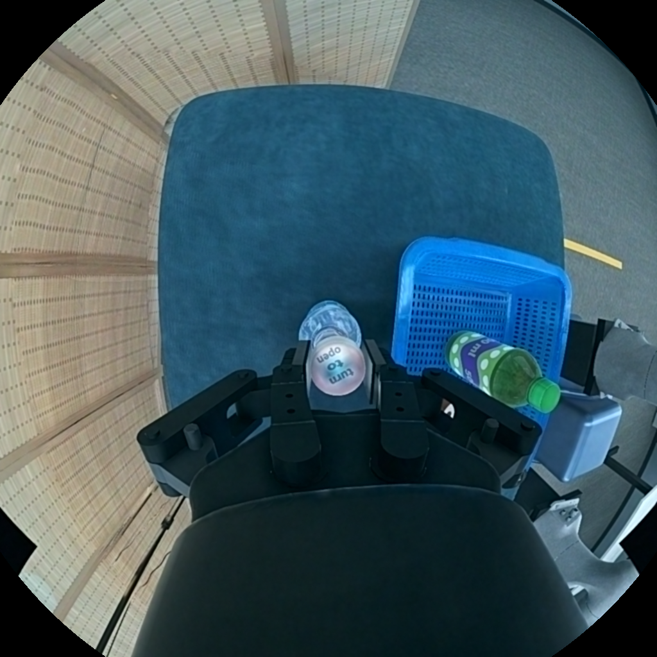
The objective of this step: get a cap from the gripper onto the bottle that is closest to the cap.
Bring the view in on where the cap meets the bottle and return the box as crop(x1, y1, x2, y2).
crop(270, 300, 390, 420)
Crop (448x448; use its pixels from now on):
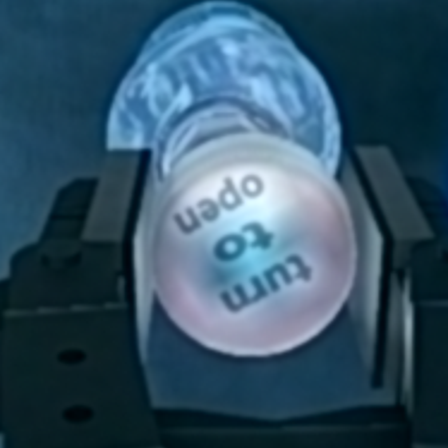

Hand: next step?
Move the cap 2.2 mm left and 7.5 mm toward the bottom of the picture. Then slide it straight on.
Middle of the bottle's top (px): (226, 180)
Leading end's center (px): (248, 230)
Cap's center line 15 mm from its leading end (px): (252, 257)
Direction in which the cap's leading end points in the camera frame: [-0.01, -0.13, 0.99]

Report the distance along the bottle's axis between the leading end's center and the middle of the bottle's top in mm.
Can't tell exactly from nearly end-on: probably 59 to 82 mm. A look from the side would help.
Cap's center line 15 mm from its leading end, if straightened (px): (253, 260)
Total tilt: 2°
